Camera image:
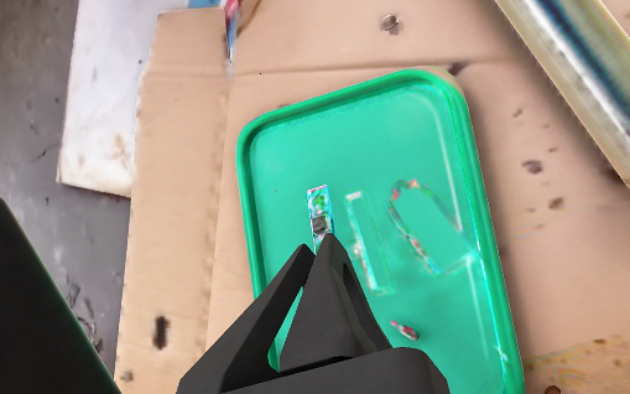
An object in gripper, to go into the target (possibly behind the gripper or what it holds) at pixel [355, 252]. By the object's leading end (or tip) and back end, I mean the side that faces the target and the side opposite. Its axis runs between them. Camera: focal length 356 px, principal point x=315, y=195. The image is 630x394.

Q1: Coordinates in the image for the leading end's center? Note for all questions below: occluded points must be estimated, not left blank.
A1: x=327, y=243
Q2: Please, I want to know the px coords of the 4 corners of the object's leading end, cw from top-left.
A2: x=308, y=192, x=329, y=185, x=349, y=303, x=324, y=308
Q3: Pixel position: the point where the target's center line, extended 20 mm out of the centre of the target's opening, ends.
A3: x=344, y=256
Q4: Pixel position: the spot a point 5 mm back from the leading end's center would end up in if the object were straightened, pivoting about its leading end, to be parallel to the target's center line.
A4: x=323, y=244
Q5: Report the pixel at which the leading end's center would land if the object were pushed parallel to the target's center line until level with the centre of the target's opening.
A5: x=352, y=237
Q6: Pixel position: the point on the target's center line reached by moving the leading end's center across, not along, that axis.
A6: x=330, y=261
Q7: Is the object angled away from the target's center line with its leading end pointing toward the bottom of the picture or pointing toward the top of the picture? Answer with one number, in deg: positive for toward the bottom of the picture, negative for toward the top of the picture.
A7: 16.9
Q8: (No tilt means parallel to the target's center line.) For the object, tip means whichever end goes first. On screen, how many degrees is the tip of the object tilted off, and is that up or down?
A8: 16.9°, down
